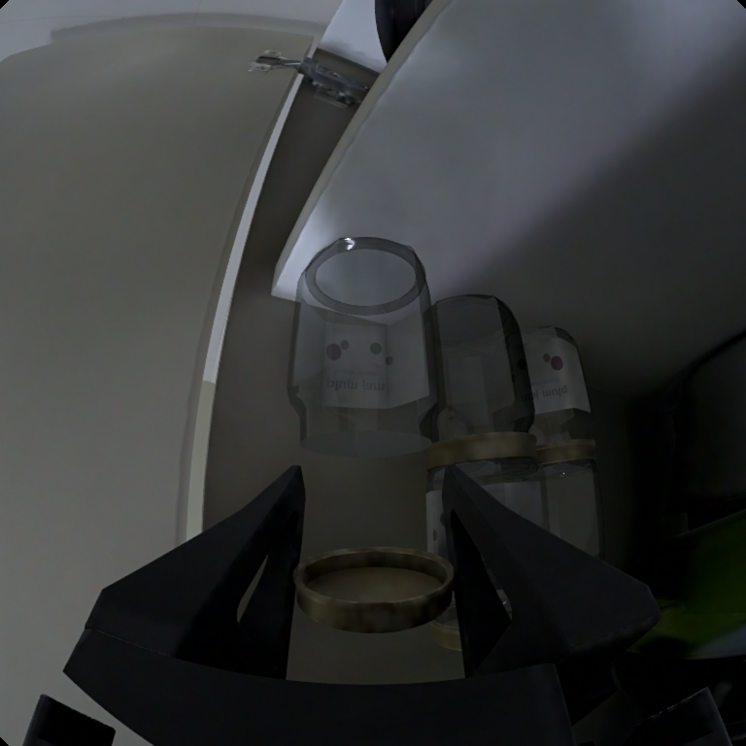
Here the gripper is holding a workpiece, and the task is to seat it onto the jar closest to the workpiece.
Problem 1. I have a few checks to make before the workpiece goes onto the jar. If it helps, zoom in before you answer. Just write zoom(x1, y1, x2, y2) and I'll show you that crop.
zoom(210, 360, 490, 640)
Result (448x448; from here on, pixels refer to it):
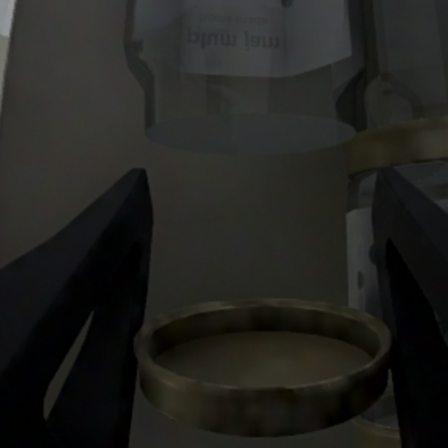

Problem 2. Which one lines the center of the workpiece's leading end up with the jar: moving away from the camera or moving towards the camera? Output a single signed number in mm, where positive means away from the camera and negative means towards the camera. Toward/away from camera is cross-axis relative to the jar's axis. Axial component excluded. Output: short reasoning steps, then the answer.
Leading end at [263, 334], jar at [250, 138]
Gap along the axis ≈ 38.2 mm
Pushed straight on, it lands at [261, 138]
Its miss has a component of 0.4 px away from the camera
Scale that way ≈ 1.0 px/mm
Offset = 0.4 / 1.0 = 0.4 mm
=> -0.4

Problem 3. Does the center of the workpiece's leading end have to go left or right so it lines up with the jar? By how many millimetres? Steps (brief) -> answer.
Leading end at [263, 334], jar at [250, 138]
Gap along the axis ≈ 38.2 mm
Pushed straight on, it lands at [261, 138]
Its miss has a component of 11.1 px right
Scale that way ≈ 5.13 px/mm
Offset = 11.1 / 5.13 = 2.2 mm
=> Left, 2.2 mm

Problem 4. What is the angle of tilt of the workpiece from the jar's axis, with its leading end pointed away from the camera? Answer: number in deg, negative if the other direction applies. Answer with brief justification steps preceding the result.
Leading end at [263, 334]
10 mm back along its center line: [263, 380]
If it were straight, that would be at [263, 384]
The difference has a component of 2.5 px away from the camera
At about 1.14 px/mm, that's 2.5 / 1.14 = 2.2 mm
Its back end leans asin(2.2 / 10) = 13° that way, so its leading end points towards the camera
=> -13
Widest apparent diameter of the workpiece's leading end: 260 px
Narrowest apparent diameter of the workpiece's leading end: 92 px
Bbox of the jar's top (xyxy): [144, 113, 356, 155]
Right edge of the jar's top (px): [356, 136]
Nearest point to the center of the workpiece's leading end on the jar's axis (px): [251, 335]
